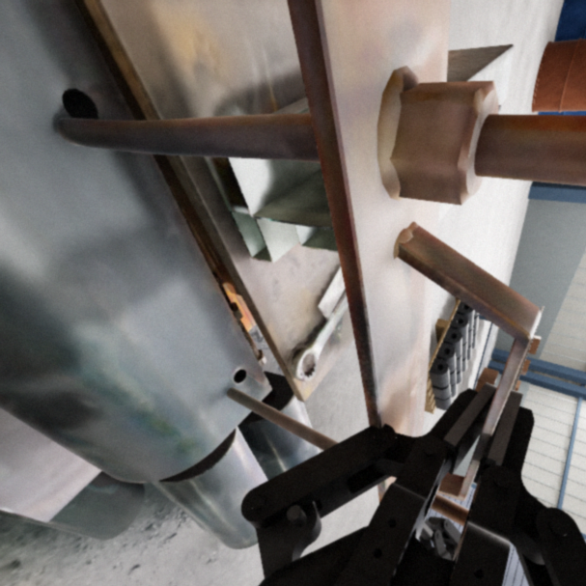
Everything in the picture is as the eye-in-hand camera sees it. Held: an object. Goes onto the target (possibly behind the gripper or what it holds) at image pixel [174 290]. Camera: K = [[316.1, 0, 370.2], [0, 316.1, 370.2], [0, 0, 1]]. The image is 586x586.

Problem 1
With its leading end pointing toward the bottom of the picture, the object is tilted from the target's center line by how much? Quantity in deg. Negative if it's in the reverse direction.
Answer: -1

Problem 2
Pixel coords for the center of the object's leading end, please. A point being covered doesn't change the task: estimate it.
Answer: [173, 302]

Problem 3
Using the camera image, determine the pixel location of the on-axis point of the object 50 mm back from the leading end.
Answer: [222, 321]

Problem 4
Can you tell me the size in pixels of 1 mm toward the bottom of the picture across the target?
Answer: 1.4

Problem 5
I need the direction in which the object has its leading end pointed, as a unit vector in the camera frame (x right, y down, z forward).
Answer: [-0.86, -0.32, 0.39]

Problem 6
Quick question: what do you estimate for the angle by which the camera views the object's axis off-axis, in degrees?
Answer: 33 degrees

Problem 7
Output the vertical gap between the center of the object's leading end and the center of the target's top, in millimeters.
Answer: 3.0 mm

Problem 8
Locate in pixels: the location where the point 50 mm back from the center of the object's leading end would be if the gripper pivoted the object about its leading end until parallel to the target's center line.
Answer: [222, 319]

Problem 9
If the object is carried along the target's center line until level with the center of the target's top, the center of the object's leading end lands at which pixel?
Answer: [171, 301]
